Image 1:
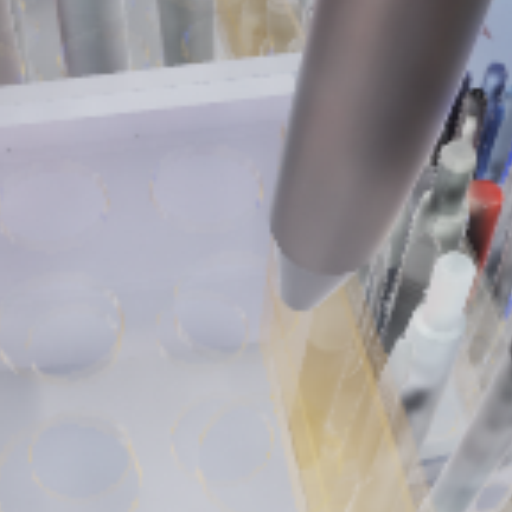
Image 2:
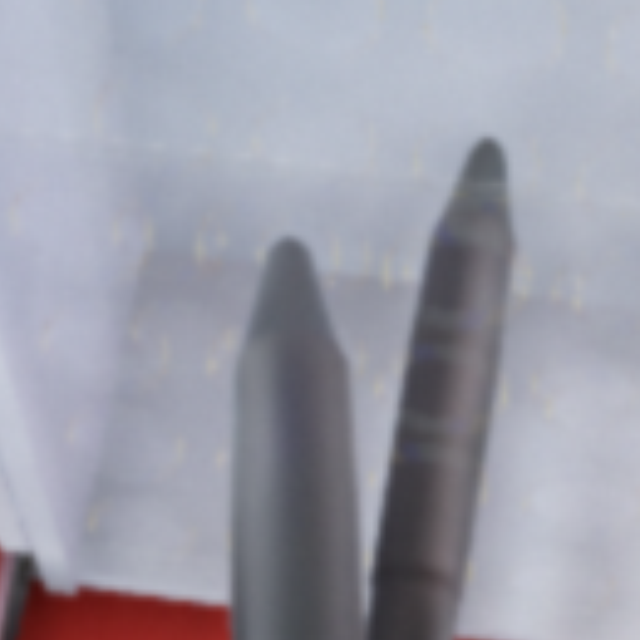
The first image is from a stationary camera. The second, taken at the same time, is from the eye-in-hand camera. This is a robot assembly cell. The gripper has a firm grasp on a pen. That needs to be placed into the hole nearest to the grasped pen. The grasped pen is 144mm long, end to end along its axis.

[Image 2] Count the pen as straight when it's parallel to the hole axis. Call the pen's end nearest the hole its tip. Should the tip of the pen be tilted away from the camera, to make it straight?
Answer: No
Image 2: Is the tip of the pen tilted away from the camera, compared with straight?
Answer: Yes
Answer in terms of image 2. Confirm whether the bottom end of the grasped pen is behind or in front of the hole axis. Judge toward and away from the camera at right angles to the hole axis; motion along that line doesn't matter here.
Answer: In front
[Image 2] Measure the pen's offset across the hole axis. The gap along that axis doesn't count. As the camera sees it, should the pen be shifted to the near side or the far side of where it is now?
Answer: the far side
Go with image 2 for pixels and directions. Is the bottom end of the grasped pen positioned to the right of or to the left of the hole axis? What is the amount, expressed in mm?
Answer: Right, 1.7 mm
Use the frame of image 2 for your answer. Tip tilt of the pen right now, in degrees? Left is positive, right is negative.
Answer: +10°
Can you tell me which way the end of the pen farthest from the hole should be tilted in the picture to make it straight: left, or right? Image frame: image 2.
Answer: Left
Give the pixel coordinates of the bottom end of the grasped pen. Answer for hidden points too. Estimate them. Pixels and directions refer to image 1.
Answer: (298, 298)
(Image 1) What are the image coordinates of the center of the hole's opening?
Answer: (236, 300)
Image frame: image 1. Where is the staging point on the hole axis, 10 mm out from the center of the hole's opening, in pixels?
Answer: (244, 232)
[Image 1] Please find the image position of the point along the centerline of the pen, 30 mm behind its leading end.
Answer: (376, 82)
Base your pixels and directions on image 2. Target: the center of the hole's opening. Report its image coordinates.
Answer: (265, 261)
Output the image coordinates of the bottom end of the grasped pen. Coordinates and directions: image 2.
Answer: (288, 246)
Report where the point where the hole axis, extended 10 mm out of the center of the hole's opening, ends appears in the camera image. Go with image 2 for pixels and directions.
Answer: (247, 354)
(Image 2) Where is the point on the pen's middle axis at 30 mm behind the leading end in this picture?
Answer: (295, 547)
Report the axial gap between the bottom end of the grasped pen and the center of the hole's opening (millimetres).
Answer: 2.5 mm
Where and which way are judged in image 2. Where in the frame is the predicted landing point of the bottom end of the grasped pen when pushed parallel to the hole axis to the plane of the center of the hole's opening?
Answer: (292, 222)
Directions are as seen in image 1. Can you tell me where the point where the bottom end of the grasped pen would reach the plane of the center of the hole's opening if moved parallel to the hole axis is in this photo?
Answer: (294, 313)
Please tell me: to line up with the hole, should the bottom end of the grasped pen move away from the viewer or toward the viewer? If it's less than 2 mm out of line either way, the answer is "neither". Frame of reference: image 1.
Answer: neither
